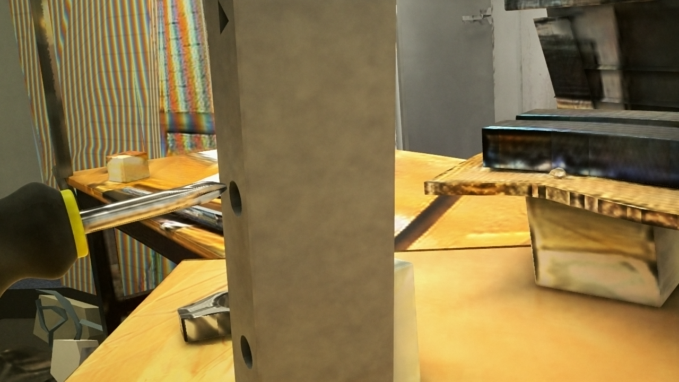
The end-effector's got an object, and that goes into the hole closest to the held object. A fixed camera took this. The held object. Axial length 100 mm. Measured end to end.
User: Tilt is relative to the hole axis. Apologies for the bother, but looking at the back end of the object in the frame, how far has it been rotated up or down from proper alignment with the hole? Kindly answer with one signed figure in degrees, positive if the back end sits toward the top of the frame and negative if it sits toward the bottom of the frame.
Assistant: -4°
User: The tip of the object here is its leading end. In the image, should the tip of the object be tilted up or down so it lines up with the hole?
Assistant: down
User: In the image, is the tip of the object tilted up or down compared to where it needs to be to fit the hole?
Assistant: up
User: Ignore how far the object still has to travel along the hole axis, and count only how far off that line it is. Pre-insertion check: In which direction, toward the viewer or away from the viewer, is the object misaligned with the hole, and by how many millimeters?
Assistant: Toward the viewer, 2.8 mm
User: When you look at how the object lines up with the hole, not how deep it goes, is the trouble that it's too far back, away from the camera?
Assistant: No
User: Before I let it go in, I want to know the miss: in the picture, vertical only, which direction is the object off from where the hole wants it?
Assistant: Up
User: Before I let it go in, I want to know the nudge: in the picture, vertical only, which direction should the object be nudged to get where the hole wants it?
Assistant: Down
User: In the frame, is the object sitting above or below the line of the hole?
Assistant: Above
